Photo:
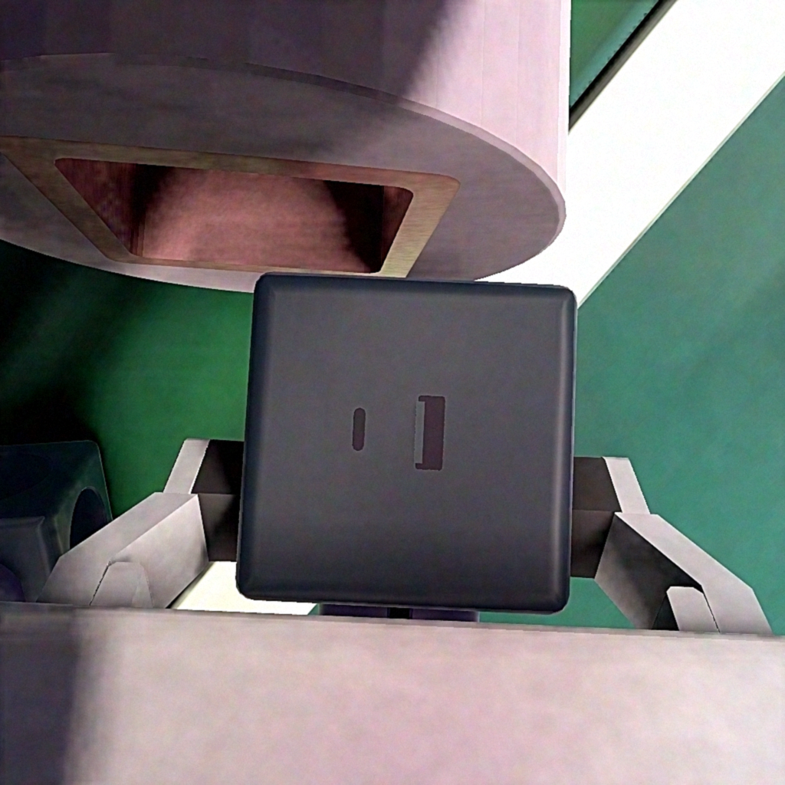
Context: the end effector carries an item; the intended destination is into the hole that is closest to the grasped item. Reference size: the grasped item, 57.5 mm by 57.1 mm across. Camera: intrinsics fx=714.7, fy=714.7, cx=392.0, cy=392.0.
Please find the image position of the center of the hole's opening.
(250, 228)

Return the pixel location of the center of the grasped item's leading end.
(412, 303)

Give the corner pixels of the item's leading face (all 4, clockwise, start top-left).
(260, 264), (574, 279), (519, 331), (301, 321)

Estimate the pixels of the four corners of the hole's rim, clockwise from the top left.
(45, 155), (417, 187), (378, 274), (133, 256)

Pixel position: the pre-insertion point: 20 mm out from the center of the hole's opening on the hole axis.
(244, 327)

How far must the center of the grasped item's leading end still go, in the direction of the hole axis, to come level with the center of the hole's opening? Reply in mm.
12 mm

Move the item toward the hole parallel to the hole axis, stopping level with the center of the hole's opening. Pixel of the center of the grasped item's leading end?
(414, 250)

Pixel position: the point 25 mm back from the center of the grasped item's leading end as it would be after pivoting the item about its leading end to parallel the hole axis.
(408, 421)

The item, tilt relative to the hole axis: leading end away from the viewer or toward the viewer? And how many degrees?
0 degrees

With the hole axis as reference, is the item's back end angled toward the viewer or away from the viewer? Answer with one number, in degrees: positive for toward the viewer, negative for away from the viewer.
0

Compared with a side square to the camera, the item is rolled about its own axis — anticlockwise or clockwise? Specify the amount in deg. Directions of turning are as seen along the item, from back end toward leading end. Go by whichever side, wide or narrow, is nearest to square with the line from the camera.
1 degree clockwise

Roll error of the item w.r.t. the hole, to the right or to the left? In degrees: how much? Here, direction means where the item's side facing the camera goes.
8 degrees left

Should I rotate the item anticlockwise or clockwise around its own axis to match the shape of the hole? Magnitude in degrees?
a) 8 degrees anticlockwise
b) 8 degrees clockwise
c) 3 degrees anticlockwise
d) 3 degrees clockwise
b

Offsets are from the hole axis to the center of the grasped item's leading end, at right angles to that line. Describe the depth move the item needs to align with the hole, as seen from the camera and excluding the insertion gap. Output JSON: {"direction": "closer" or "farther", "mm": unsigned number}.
{"direction": "closer", "mm": 7}

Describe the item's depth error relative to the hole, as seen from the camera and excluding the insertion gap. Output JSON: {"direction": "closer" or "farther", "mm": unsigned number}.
{"direction": "farther", "mm": 7}
